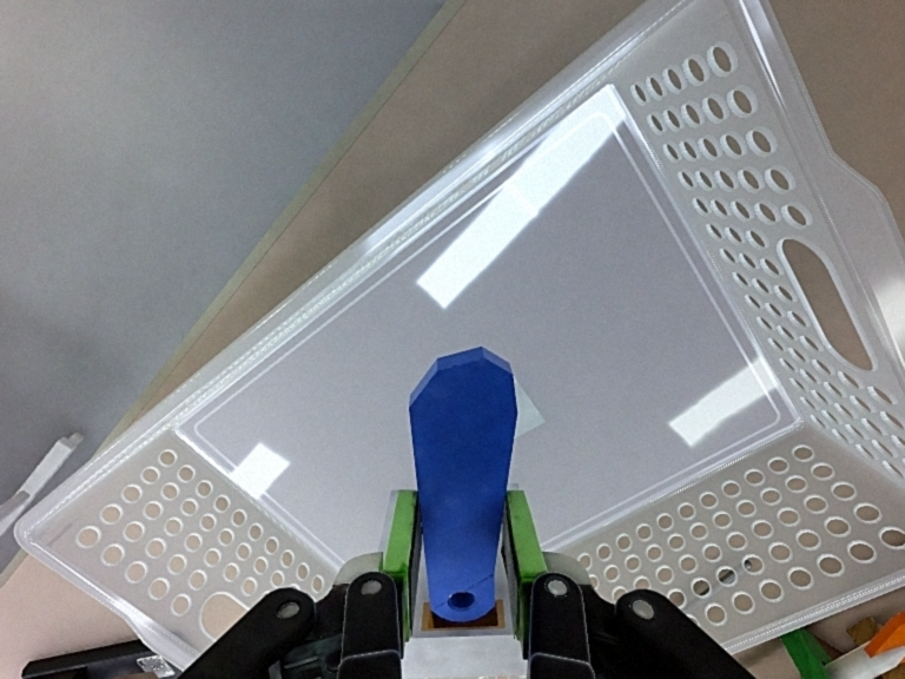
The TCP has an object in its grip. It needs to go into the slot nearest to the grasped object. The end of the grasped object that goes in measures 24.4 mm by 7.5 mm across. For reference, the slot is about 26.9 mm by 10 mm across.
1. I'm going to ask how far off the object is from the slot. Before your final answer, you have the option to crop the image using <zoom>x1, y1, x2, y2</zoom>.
<zoom>310, 390, 550, 630</zoom>
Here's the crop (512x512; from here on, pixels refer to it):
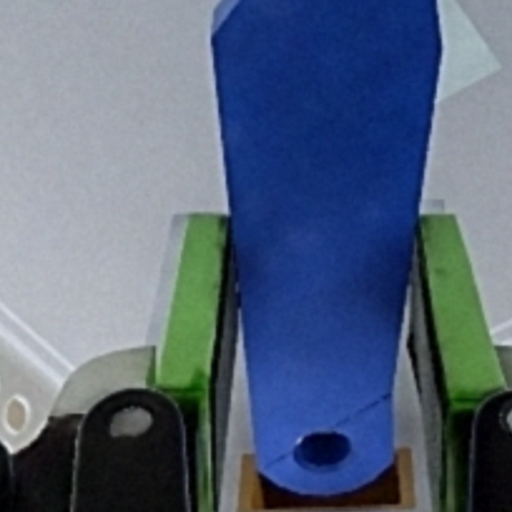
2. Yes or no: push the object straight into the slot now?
No. Swing the object's back end 5 deg to the left and 3 deg further from the camera, pivoting on its leading end. Turn it 3 deg clockwise, as seen from its back end. Then slide it straight in.
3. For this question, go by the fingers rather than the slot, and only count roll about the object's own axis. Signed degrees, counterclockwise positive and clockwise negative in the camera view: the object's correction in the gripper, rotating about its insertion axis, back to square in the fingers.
-2°
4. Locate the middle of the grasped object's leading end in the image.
(323, 476)
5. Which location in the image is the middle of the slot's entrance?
(326, 480)
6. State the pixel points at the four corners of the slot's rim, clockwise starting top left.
(255, 458), (397, 452), (401, 504), (251, 510)
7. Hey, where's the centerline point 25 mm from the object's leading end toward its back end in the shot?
(324, 381)
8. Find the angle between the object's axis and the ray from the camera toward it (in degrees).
33 deg
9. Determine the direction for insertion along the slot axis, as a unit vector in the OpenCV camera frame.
[0.09, 0.92, 0.38]
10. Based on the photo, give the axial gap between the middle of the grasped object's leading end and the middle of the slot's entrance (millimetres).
1.7 mm
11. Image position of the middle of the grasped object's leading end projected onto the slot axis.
(325, 474)
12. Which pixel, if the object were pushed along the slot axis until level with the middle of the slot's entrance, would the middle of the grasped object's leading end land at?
(324, 482)
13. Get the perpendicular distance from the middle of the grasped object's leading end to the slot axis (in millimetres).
0.4 mm
